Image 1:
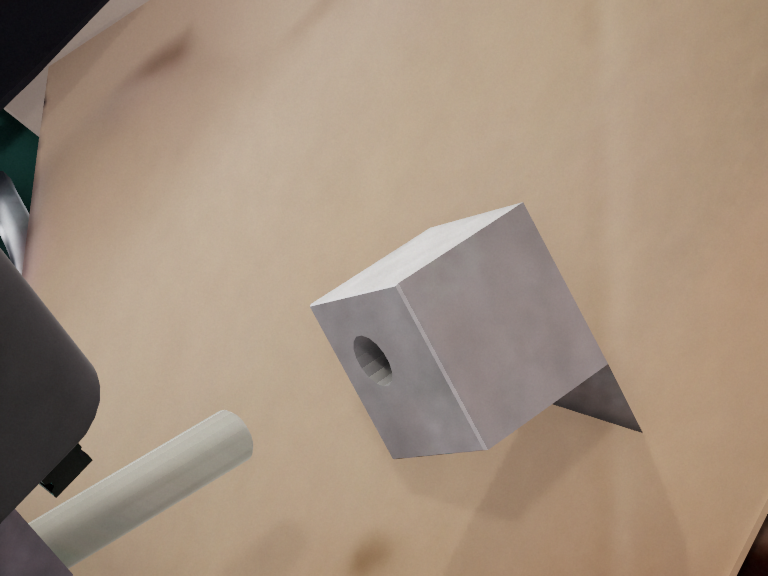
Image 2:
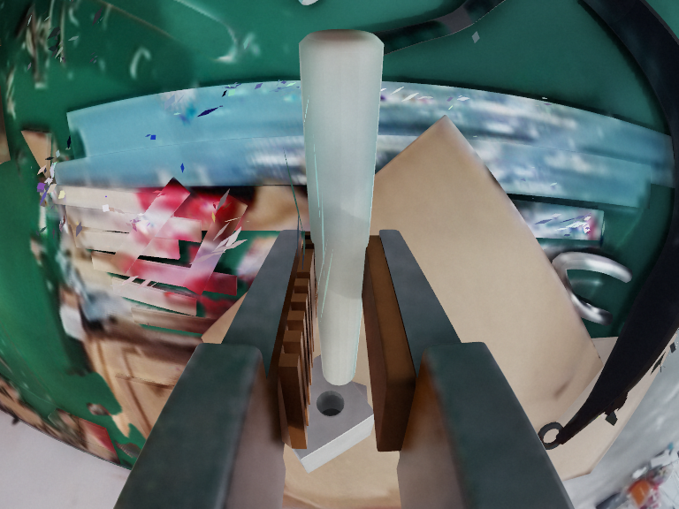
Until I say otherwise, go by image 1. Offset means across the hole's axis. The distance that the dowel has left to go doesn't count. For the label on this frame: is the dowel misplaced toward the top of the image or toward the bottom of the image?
Top
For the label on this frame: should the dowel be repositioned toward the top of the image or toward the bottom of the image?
Bottom
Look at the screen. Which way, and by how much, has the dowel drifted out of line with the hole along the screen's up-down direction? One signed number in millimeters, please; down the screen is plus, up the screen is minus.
-2.8 mm
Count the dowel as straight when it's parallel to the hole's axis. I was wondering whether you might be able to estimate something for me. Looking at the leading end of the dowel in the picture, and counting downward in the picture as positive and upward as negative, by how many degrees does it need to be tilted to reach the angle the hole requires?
-2°
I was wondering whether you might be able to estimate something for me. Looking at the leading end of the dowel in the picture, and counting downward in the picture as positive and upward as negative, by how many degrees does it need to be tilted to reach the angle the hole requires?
-2°
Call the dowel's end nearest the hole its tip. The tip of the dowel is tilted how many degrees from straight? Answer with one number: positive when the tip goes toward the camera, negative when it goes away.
-2°
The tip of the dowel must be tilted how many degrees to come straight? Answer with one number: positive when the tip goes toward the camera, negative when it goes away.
+2°
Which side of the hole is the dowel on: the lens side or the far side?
the far side
